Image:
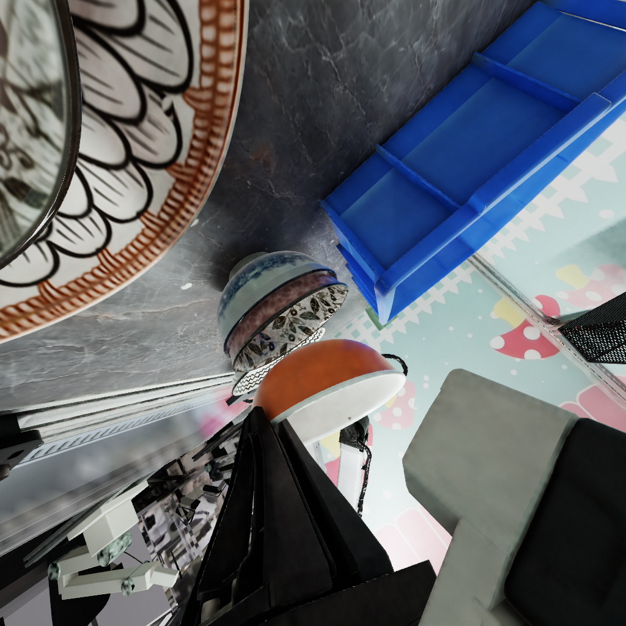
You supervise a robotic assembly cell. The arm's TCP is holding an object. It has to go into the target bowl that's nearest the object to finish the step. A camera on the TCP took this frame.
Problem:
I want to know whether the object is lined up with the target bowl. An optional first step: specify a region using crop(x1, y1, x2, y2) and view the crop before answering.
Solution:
crop(180, 260, 390, 470)
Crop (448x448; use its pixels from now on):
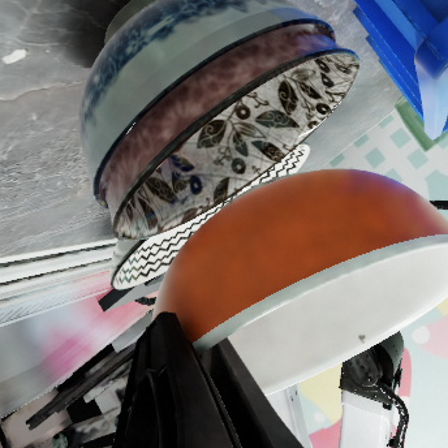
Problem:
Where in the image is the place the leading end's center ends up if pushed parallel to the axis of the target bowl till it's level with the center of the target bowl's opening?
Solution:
(234, 159)
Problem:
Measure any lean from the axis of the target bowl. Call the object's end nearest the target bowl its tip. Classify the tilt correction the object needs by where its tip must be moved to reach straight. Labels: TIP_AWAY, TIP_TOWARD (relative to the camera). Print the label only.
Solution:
TIP_TOWARD
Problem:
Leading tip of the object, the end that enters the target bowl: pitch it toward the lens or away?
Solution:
Toward the lens
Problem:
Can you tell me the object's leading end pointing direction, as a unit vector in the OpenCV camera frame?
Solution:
[-0.38, -0.73, 0.57]
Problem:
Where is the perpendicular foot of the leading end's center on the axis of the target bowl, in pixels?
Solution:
(285, 202)
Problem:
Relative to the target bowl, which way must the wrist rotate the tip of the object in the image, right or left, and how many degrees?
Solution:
Left, 11 degrees
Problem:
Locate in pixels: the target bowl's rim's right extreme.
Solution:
(356, 71)
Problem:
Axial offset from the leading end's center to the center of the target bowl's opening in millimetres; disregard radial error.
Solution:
26.0 mm
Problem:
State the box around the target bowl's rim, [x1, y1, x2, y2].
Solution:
[120, 55, 356, 236]
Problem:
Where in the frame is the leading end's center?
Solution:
(272, 211)
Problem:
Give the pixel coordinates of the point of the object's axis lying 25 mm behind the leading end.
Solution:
(297, 270)
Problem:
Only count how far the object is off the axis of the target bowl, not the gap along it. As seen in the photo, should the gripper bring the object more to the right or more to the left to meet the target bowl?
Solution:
It should bring it more to the right.
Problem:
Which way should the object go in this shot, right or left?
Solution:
It should go right.
